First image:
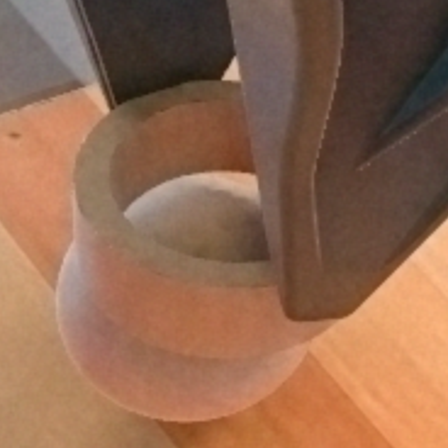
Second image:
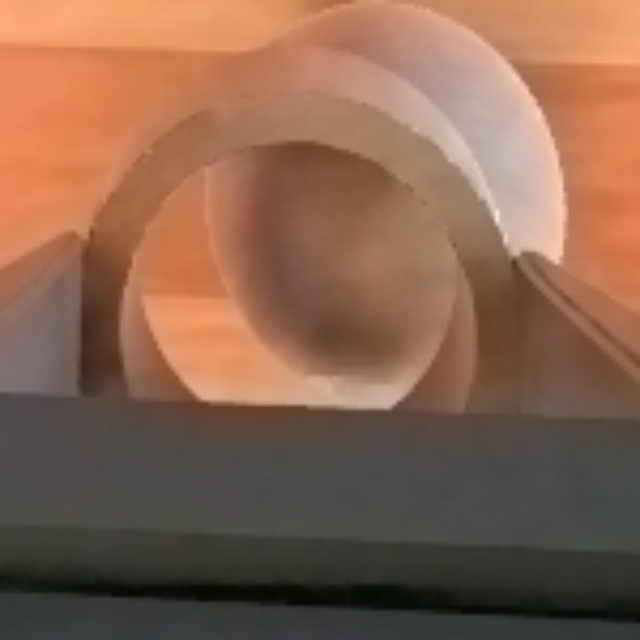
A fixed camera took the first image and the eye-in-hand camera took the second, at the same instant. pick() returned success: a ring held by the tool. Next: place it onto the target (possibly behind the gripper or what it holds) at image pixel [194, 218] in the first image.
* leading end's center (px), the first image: x=229, y=247
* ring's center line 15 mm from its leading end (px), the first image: x=235, y=178
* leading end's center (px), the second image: x=296, y=261
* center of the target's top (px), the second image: x=392, y=256
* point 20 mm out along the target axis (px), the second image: x=404, y=339
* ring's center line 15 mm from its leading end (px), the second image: x=297, y=330
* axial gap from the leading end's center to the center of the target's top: 3.1 mm
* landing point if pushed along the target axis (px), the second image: x=296, y=250
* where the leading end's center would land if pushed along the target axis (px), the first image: x=229, y=260
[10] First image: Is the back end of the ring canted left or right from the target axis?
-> right
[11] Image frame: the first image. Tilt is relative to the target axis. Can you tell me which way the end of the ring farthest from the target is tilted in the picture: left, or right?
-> Right
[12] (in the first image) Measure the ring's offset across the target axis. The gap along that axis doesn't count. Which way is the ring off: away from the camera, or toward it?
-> toward
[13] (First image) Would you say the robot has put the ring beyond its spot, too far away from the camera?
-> No
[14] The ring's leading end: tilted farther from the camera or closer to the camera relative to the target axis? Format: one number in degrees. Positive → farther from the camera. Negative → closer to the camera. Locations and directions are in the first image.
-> -1.8
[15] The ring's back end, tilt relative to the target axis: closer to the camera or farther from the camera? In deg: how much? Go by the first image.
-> farther, 1.8 degrees
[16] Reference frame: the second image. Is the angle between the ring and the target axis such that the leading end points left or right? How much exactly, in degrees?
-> left, 0.4 degrees
